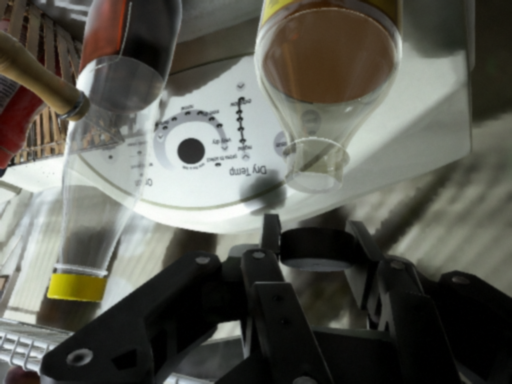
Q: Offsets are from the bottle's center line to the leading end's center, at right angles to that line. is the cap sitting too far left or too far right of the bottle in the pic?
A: too far right

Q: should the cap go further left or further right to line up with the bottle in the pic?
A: further left

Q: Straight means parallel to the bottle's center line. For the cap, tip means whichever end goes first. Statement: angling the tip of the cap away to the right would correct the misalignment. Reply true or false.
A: true

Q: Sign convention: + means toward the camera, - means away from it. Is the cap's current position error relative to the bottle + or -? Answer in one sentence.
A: The error is -.

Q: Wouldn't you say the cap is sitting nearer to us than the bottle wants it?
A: No
